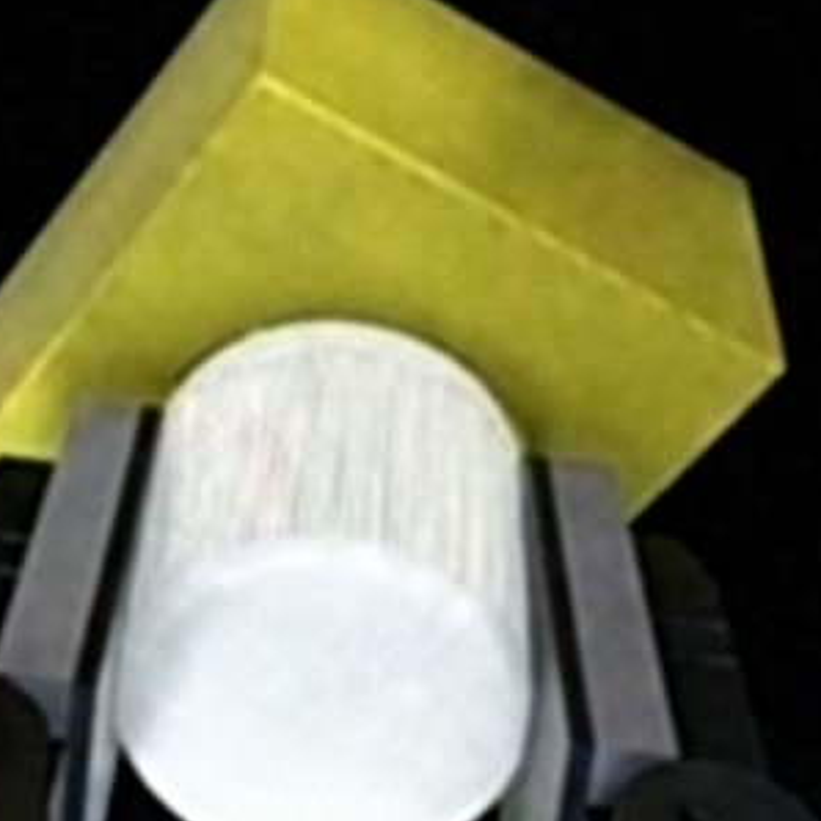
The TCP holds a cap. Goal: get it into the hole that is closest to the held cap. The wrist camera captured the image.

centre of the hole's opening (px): (335, 471)
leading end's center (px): (335, 475)
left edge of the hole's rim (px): (143, 458)
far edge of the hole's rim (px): (328, 610)
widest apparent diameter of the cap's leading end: 369 px
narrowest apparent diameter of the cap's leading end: 298 px
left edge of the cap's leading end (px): (152, 461)
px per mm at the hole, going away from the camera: 9.3
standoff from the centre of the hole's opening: 2.5 mm
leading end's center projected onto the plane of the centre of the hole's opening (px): (336, 452)
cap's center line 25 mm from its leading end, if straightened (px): (320, 739)
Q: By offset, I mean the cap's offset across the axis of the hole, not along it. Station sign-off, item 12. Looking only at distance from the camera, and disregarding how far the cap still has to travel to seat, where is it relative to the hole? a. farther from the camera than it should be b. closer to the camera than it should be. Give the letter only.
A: b
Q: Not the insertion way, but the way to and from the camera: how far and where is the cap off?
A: 2.1 mm too close to the camera
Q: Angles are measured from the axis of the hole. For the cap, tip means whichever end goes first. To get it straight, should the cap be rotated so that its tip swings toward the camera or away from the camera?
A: Toward the camera
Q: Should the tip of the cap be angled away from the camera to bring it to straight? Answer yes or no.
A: no
